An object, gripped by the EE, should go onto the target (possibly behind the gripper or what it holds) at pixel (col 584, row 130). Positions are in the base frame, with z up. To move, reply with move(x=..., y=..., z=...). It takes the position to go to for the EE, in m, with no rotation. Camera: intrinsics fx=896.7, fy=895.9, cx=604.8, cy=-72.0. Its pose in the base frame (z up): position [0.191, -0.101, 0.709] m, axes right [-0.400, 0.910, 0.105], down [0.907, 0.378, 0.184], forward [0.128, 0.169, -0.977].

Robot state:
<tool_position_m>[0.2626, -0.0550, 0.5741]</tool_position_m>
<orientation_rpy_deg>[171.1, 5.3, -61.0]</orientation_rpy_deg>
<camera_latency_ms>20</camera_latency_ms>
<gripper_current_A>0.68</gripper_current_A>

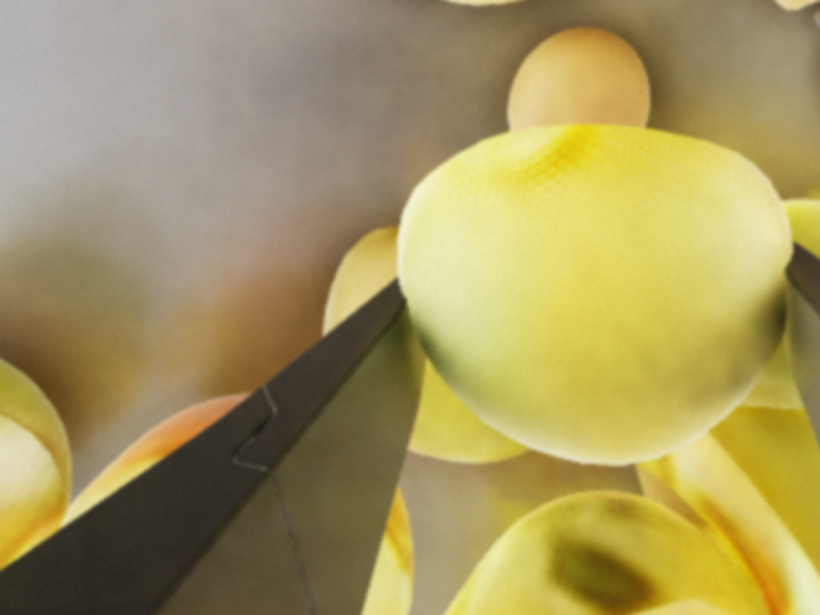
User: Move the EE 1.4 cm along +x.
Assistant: move(x=0.2766, y=-0.0550, z=0.5741)
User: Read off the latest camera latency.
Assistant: 20 ms
